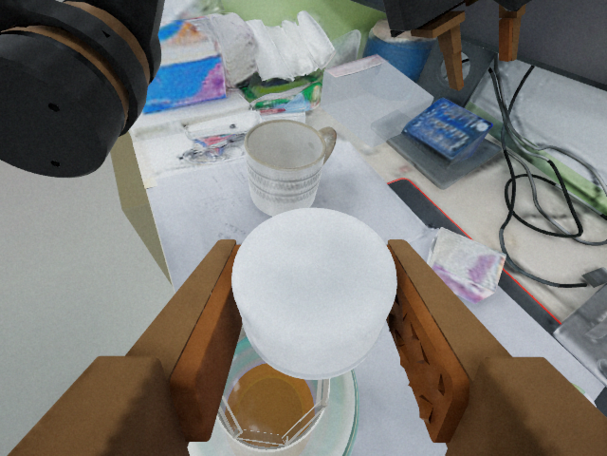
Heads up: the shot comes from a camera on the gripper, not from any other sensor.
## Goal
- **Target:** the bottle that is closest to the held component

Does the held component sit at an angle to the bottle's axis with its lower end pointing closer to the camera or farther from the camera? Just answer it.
Closer
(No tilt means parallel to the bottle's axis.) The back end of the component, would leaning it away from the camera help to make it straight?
No
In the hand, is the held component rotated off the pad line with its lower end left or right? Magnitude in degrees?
Right, 0.4°
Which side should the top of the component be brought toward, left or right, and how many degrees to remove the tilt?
Right, 7.4°
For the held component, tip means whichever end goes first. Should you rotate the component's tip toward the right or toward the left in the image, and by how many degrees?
Toward the left, 7.4°
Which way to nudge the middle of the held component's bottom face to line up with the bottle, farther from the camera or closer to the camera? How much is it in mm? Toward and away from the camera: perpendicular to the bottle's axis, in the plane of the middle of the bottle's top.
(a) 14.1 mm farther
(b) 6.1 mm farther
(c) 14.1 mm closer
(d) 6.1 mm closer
c
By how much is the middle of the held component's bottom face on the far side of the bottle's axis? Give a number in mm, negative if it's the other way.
14.1
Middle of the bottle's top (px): (271, 369)
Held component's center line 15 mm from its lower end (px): (313, 265)
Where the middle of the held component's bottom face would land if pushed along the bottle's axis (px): (310, 309)
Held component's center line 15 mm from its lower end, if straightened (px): (323, 271)
